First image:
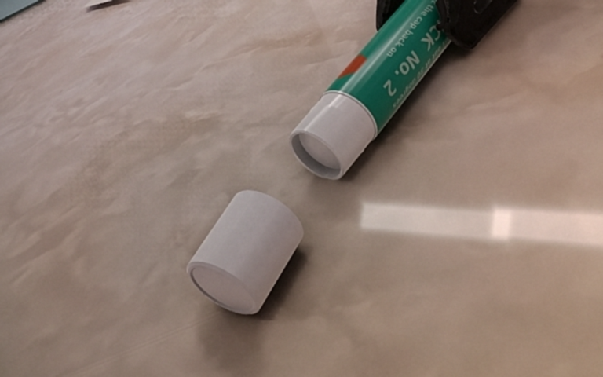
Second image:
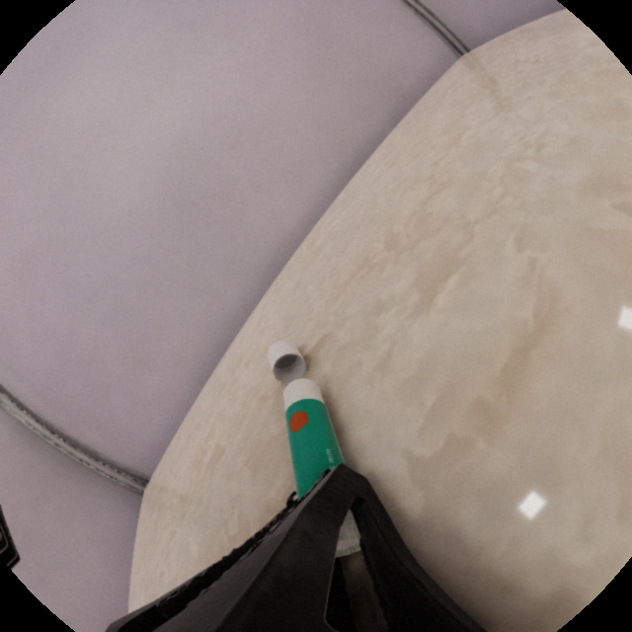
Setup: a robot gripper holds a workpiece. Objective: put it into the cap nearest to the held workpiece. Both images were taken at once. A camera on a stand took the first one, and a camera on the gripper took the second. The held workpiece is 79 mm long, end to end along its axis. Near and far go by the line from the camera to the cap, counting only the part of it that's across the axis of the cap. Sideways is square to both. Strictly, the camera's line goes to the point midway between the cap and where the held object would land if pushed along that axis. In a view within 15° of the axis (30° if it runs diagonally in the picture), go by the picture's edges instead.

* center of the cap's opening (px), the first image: (267, 218)
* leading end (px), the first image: (315, 156)
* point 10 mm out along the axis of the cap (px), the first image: (286, 189)
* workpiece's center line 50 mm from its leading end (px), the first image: (408, 44)
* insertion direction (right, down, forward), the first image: [-0.44, 0.71, -0.55]
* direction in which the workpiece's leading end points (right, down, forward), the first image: [-0.57, 0.70, -0.43]
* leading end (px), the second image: (301, 392)
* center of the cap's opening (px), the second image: (289, 369)
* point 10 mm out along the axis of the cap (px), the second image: (293, 377)
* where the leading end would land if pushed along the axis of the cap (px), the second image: (291, 371)
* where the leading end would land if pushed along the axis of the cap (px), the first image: (273, 222)
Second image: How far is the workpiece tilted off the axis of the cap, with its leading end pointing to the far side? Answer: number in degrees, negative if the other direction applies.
-4.8
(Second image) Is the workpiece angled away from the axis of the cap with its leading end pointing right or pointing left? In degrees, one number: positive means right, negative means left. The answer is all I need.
9.0
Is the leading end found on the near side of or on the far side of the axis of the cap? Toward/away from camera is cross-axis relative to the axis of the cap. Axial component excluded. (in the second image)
far side
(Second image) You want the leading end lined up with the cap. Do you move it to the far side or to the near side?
near side
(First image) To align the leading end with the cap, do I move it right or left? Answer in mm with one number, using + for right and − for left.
-1.7
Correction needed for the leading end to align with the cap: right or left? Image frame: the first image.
left
